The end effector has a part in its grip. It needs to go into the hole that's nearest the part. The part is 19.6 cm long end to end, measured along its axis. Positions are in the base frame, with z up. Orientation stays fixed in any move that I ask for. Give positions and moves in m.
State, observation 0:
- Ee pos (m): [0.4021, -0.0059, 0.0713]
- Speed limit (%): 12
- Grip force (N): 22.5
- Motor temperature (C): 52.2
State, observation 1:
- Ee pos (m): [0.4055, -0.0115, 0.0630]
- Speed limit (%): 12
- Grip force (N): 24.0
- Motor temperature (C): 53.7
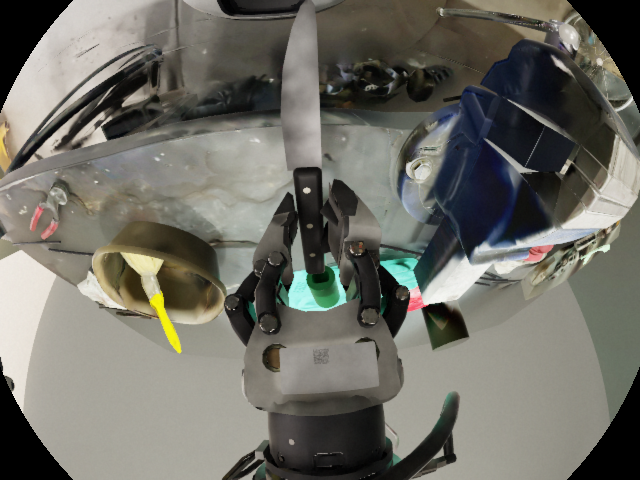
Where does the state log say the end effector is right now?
[0.4055, -0.0115, 0.0630]
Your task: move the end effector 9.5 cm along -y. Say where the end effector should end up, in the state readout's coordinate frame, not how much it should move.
[0.4055, -0.1065, 0.0630]
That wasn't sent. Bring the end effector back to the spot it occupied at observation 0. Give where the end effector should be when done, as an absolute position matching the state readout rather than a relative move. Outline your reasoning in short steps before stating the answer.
Now at [0.4055, -0.0115, 0.0630]
Move by [-0.0034, 0.0056, 0.0083]
x: 0.4055 - 0.0034 = 0.4021
y: -0.0115 + 0.0056 = -0.0059
z: 0.0630 + 0.0083 = 0.0713
=> [0.4021, -0.0059, 0.0713]
